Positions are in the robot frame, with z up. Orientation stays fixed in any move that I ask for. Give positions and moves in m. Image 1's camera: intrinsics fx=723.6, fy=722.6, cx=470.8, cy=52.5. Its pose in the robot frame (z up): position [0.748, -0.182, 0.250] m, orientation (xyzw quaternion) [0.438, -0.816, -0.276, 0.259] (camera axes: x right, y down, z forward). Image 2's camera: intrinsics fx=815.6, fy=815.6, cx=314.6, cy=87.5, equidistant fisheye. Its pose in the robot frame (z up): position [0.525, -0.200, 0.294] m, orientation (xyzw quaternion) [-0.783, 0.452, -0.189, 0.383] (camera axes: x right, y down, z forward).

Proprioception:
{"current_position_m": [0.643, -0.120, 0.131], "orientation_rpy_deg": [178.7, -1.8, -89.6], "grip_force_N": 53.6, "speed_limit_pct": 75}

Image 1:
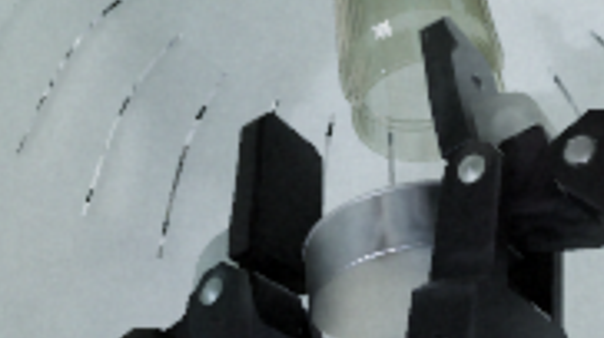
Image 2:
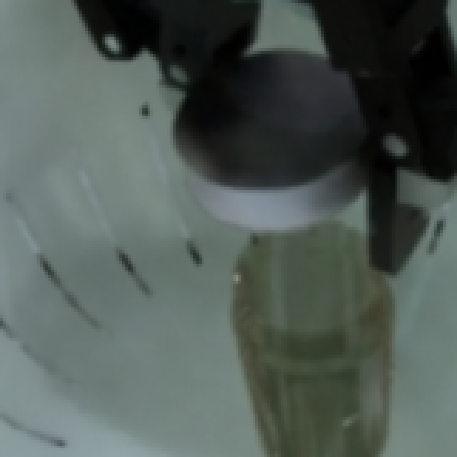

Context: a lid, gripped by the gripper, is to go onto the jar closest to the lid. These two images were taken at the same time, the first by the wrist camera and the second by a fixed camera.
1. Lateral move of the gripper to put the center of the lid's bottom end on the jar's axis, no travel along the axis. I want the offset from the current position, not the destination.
[-0.004, -0.008, 0.000]
